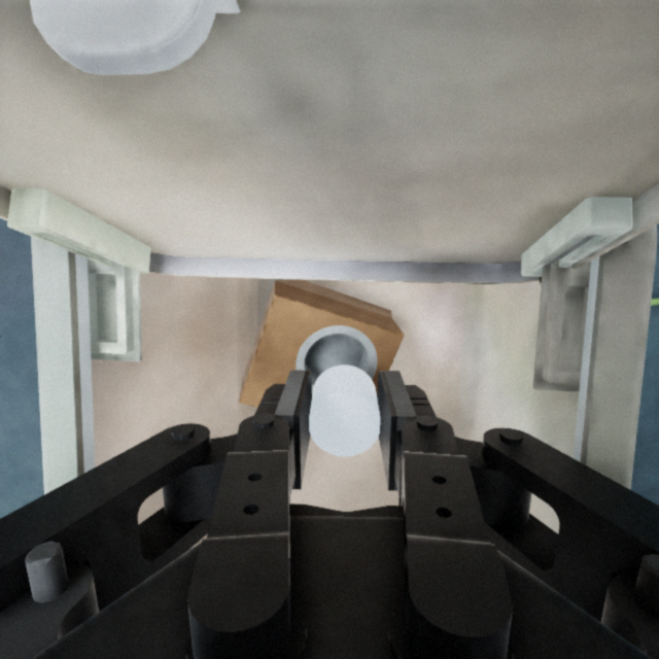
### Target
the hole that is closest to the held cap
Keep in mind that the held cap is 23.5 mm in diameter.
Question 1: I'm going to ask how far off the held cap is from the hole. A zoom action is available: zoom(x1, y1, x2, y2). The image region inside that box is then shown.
zoom(250, 300, 400, 450)
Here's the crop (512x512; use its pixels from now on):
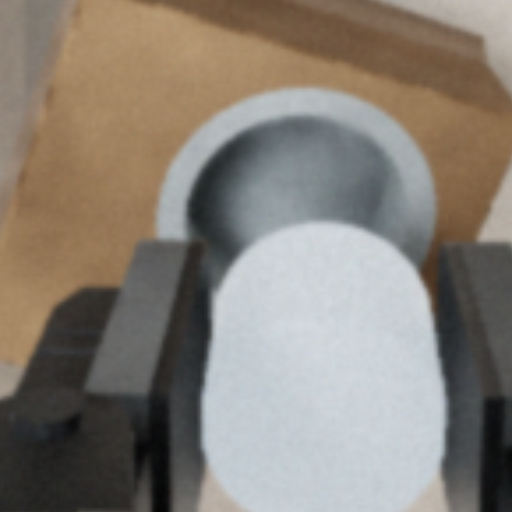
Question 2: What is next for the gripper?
Tilt the held cap's back end 6° to the right and 5° away from the viewer, pivoting on its leading end. Shift the held cap 2 mm toward the viewer. Then push it straight in.
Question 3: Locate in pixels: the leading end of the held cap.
x=322, y=322
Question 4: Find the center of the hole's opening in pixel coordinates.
x=297, y=220
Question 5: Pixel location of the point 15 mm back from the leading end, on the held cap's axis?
x=323, y=386
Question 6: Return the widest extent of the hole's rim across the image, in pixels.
225
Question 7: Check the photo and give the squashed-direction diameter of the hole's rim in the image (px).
202
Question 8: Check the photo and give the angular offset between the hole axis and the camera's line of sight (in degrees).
25
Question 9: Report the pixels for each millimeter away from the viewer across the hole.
7.5
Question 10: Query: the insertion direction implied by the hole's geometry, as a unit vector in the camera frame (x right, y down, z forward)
[-0.11, -0.34, 0.93]
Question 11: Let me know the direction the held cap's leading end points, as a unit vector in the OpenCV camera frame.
[0.02, -0.29, 0.96]
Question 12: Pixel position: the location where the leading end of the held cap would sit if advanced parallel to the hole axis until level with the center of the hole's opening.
x=296, y=236
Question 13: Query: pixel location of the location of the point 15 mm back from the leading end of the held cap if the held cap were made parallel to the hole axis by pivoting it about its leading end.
x=343, y=393
